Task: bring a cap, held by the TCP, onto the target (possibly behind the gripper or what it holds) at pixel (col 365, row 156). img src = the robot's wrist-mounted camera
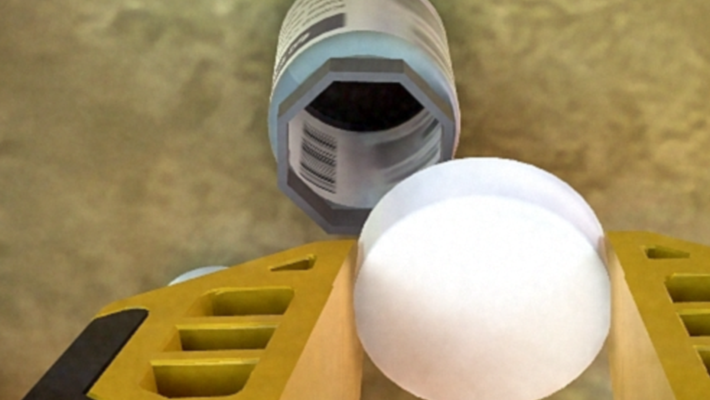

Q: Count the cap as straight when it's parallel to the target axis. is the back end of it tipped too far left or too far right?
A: left
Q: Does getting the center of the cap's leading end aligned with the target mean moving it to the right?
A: no
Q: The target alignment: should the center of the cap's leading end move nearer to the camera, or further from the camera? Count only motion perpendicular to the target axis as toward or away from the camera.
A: nearer
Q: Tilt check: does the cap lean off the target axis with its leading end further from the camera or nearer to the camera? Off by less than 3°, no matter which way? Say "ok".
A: nearer
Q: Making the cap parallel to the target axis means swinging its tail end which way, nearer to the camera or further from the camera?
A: nearer
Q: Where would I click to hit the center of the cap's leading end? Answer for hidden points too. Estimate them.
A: (482,263)
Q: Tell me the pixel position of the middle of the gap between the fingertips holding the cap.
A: (481,272)
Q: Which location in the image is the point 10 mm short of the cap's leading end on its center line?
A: (482,308)
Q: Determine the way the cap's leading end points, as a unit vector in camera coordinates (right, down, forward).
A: [0.01, -0.55, 0.84]
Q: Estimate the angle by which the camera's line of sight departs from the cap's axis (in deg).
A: 35°
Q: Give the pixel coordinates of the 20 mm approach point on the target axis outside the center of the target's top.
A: (366,211)
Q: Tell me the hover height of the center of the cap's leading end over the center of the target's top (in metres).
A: 0.0300 m
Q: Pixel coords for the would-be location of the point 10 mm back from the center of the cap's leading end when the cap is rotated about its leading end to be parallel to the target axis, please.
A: (488,298)
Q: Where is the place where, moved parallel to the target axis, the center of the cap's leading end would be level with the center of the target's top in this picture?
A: (466,176)
